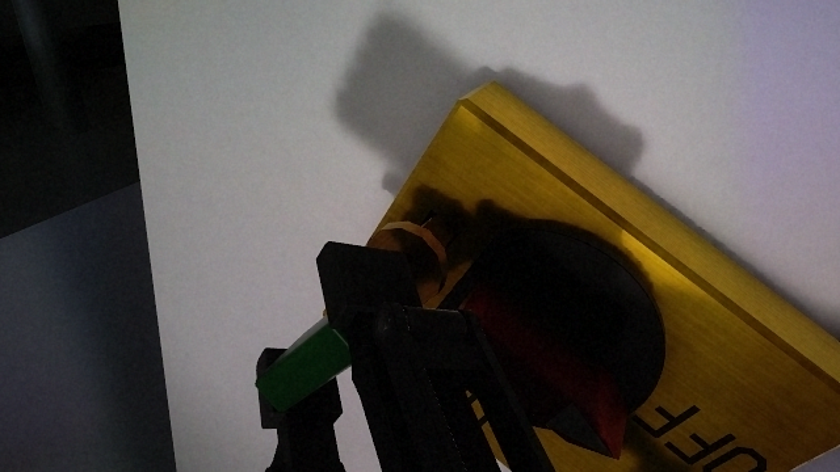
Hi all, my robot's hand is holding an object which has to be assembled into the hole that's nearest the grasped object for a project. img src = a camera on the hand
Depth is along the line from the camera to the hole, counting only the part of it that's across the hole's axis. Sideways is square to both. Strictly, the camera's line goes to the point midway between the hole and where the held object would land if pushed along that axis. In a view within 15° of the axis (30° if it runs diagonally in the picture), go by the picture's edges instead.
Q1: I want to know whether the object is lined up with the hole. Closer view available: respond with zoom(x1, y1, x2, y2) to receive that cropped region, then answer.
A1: zoom(360, 150, 500, 290)
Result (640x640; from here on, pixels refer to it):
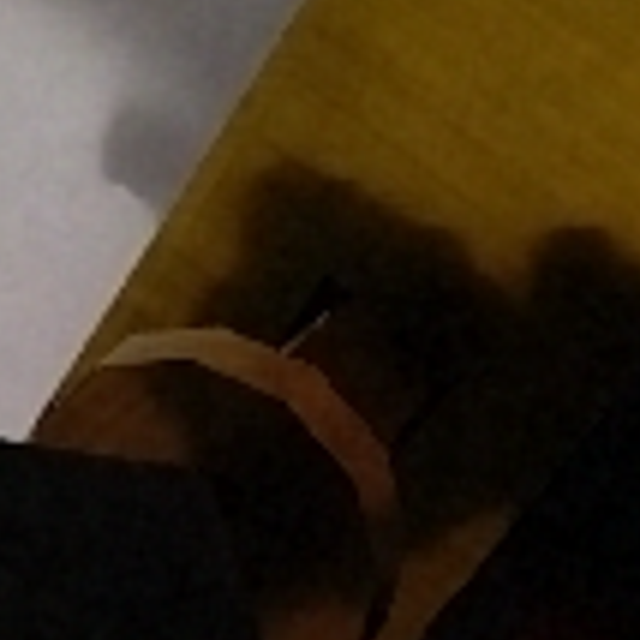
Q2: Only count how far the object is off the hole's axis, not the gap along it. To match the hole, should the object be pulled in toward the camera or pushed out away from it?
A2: Pushed out
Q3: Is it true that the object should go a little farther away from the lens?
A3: Yes
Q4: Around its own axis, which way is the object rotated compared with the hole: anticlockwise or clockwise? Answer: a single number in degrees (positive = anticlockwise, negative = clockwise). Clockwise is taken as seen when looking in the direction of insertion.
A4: -13
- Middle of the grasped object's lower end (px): (363,361)
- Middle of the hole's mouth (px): (350,381)
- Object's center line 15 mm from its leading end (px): (274,454)
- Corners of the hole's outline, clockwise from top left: (328,284), (447,378), (372,477), (257,385)
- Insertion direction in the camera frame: [0.41, -0.41, 0.81]
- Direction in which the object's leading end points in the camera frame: [0.41, -0.41, 0.81]
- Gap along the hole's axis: 1.8 mm
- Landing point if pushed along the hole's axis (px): (372,351)
